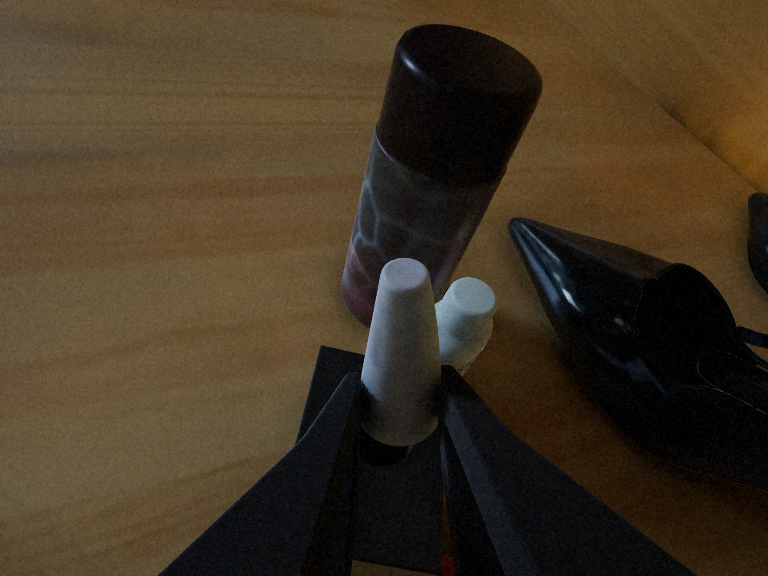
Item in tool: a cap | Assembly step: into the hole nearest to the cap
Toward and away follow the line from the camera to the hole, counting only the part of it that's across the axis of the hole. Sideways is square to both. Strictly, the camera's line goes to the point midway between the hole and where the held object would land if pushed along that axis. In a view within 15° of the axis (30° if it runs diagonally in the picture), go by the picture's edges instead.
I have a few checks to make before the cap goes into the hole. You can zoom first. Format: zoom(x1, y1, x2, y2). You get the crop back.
zoom(290, 236, 630, 576)
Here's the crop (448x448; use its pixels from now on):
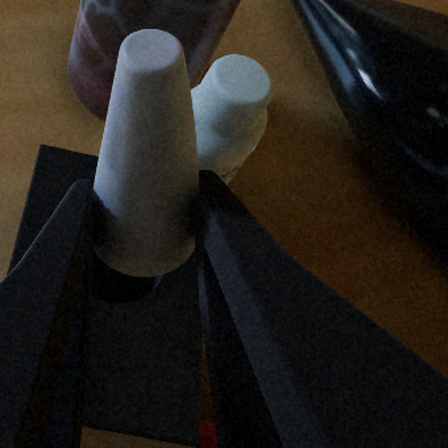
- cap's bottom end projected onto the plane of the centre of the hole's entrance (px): [122, 262]
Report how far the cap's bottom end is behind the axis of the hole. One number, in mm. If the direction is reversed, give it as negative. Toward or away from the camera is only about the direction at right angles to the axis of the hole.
-1
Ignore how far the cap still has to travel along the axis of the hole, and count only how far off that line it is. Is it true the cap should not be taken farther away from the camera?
No
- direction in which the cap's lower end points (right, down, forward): [0.00, 0.64, 0.76]
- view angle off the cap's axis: 25 deg
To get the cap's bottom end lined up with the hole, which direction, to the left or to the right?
left
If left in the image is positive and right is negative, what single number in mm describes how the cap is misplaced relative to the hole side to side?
-2 mm
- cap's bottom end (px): [142, 227]
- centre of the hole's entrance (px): [116, 254]
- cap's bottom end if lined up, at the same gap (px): [135, 218]
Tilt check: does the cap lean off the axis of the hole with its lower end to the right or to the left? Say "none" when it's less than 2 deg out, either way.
right
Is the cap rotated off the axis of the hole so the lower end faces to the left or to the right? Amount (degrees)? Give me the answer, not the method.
right, 11 deg
